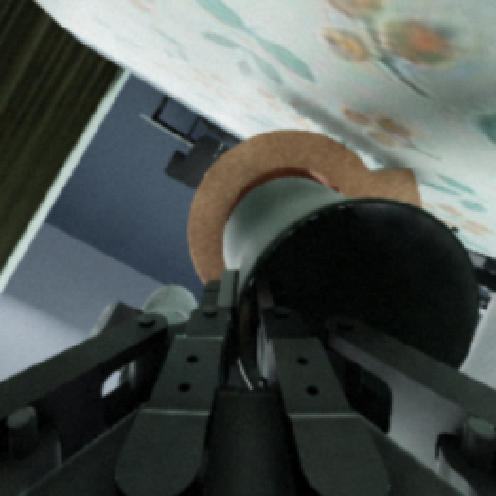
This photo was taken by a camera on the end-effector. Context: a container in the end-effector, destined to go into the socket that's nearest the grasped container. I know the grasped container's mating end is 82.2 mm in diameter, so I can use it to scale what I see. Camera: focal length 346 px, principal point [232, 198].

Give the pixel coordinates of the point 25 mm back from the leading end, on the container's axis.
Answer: [300, 255]
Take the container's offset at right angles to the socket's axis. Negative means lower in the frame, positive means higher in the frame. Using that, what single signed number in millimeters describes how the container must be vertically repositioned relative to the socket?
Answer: +4 mm
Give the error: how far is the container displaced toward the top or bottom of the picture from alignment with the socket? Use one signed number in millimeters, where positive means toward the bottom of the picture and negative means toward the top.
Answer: +4 mm
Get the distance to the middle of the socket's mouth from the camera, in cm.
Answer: 23.4 cm
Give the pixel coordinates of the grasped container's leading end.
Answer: [288, 242]
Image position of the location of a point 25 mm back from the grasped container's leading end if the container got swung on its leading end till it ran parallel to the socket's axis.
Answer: [298, 252]
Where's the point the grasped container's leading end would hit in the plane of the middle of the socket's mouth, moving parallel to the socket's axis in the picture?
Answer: [283, 237]
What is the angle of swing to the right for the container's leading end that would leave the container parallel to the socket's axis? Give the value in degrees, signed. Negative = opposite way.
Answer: 3
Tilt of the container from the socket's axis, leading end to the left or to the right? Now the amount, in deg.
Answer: Left, 3°
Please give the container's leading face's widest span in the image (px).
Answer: 131 px
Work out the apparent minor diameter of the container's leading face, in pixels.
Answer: 122 px
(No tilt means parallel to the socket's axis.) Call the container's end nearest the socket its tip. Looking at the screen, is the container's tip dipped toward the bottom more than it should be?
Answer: No
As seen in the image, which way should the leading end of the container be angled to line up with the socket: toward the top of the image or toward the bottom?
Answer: bottom
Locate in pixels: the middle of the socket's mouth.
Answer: [289, 231]
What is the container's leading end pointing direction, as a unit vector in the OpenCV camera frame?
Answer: [-0.11, -0.18, 0.98]
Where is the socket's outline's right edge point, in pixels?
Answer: [352, 230]
